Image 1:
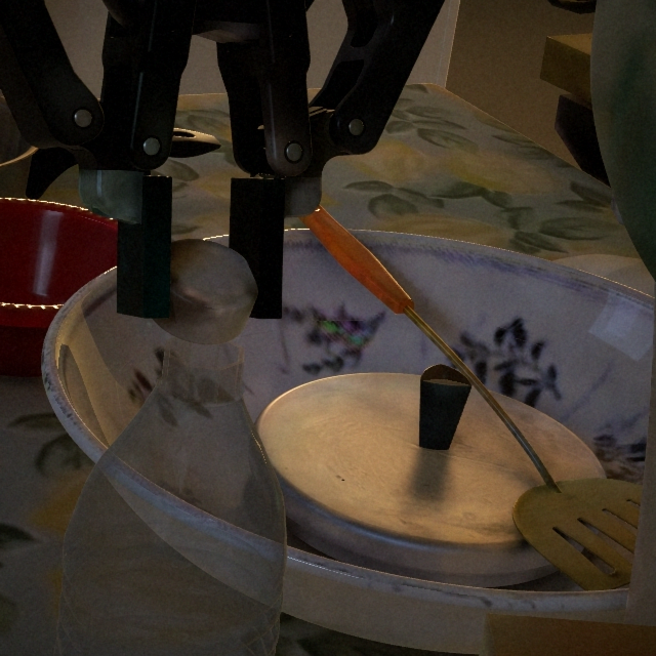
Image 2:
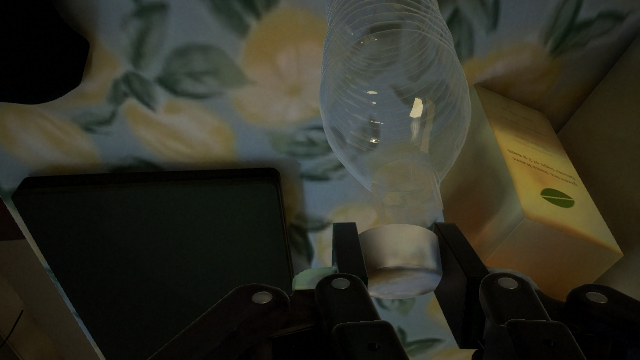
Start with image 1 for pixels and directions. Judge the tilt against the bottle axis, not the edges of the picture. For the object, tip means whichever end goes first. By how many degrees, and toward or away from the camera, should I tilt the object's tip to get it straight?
15.9 degrees, toward the camera.
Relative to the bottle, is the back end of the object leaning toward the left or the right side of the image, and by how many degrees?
Toward the right side, 9.8 degrees
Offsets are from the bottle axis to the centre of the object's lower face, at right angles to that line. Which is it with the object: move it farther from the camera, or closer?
Move it farther from the camera, 5 mm.
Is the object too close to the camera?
Yes.
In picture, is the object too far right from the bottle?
No
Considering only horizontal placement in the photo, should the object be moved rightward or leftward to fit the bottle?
It should be moved rightward.
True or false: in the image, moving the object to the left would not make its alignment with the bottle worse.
False
